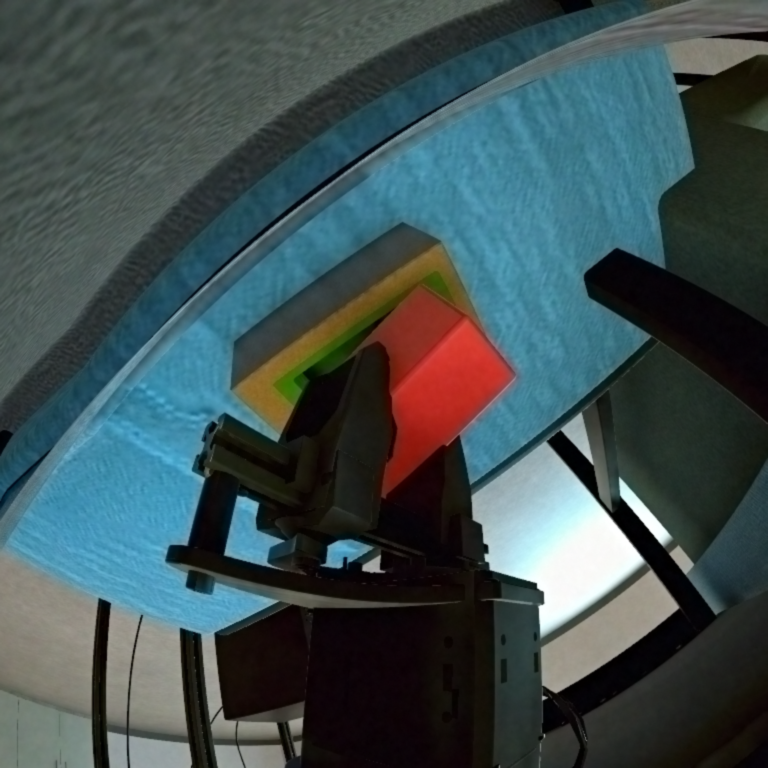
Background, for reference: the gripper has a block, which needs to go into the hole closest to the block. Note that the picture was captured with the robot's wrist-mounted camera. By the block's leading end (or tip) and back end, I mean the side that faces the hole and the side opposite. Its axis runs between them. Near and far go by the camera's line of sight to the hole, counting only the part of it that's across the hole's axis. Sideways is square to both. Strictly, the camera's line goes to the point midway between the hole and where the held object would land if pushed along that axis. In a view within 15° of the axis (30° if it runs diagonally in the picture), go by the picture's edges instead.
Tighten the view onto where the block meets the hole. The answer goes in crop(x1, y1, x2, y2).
crop(260, 150, 600, 490)
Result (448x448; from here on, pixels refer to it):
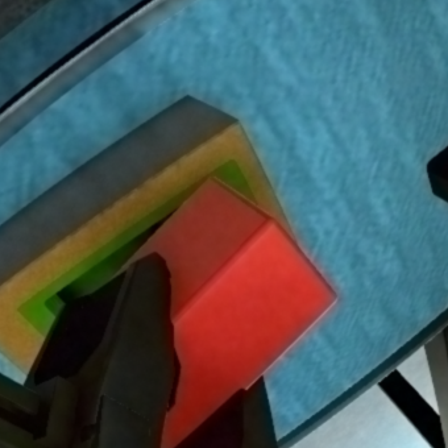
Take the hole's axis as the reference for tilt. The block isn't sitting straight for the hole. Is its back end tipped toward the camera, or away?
Toward
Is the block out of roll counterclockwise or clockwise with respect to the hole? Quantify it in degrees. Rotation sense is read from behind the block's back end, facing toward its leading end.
counterclockwise, 12.1 deg
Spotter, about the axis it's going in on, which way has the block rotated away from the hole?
Counterclockwise
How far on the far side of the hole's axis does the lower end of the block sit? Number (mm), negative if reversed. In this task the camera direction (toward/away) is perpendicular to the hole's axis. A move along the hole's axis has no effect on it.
-7.2
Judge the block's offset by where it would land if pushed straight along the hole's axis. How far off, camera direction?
7.2 mm too close to the camera.
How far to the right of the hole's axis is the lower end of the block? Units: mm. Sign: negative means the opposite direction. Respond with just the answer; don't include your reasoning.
-0.5
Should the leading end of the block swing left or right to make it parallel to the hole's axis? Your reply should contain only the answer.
right
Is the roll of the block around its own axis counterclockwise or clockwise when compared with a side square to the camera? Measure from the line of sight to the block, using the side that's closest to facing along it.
counterclockwise
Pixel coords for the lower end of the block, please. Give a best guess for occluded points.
(163, 295)
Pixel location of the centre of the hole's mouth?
(155, 277)
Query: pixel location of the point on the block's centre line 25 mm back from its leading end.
(200, 350)
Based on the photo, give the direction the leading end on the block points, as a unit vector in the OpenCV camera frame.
[-0.32, -0.50, 0.81]
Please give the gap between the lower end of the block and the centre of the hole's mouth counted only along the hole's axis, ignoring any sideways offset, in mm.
19.3 mm
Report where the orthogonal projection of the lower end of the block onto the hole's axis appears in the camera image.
(176, 313)
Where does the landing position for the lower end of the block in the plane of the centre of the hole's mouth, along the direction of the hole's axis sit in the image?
(143, 260)
